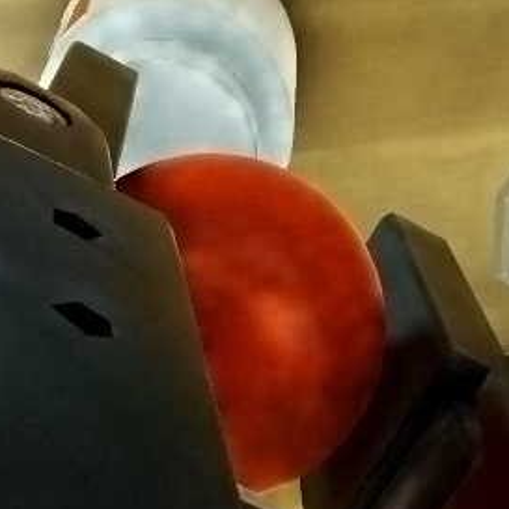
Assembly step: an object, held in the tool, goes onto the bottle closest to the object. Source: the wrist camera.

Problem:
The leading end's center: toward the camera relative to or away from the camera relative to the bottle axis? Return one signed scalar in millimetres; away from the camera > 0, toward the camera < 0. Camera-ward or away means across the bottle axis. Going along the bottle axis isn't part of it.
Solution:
3.9
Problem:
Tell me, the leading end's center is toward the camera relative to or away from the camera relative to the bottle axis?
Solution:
away
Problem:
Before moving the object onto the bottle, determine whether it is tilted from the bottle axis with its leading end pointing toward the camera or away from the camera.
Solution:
away
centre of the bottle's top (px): (156, 159)
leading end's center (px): (210, 319)
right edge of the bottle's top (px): (258, 172)
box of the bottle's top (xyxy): [54, 59, 258, 255]
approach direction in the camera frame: [-0.01, -0.38, 0.93]
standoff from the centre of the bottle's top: 33.2 mm
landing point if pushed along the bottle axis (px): (215, 201)
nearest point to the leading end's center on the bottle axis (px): (134, 268)
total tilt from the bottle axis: 6°
